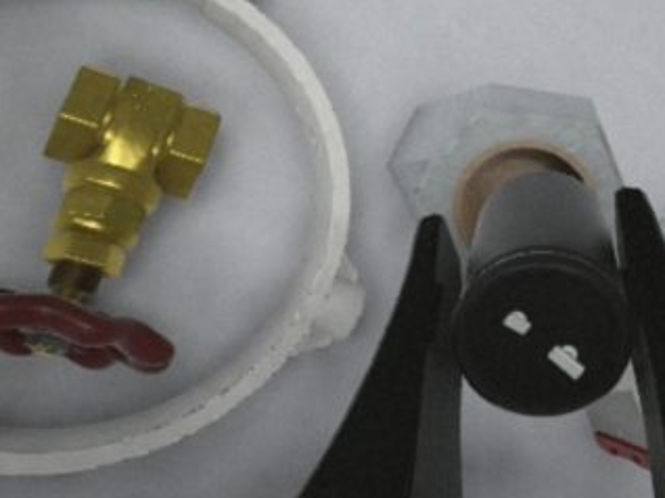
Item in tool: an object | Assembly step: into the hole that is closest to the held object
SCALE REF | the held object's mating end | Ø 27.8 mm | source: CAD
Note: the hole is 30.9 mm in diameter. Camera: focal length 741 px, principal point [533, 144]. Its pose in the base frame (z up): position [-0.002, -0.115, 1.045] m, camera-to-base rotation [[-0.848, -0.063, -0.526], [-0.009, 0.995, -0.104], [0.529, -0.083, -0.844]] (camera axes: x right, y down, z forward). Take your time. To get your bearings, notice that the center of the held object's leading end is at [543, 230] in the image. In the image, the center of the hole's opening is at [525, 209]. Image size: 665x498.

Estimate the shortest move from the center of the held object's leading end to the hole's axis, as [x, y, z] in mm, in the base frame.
[2.9, 2.8, -3.3]
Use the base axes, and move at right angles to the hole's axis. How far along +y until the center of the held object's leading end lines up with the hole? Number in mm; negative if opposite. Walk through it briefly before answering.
Move right ≈ -4.1 mm, along [-0.85, 0.03, 0.53]
Move to the far side ≈ 3.2 mm, along [-0.18, 0.92, -0.35]
y: -4.1 × 0.03 + 3.2 × 0.92 = 2.8 mm
=> +2.8
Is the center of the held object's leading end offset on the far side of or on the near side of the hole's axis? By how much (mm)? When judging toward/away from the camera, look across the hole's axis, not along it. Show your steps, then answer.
Leading end at [543, 230], hole at [525, 209]
Gap along the axis ≈ 18.7 mm
Pushed straight in, it lands at [543, 197]
Its miss has a component of 12.8 px to the near side
Scale that way ≈ 3.93 px/mm
Offset = 12.8 / 3.93 = 3.3 mm
=> near side, 3.3 mm
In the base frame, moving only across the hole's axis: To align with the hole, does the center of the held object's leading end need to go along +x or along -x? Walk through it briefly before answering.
Move right ≈ -4.1 mm, along [-0.85, 0.03, 0.53]
Move to the far side ≈ 3.2 mm, along [-0.18, 0.92, -0.35]
x: -4.1 × -0.85 + 3.2 × -0.18 = 2.9 mm
=> +x
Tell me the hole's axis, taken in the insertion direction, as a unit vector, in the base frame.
[-0.50, -0.40, -0.77]
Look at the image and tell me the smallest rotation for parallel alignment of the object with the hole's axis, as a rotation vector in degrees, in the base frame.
[-1, 0, 0]
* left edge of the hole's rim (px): [460, 206]
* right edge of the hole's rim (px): [590, 212]
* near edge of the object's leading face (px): [546, 168]
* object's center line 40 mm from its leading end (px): [542, 329]
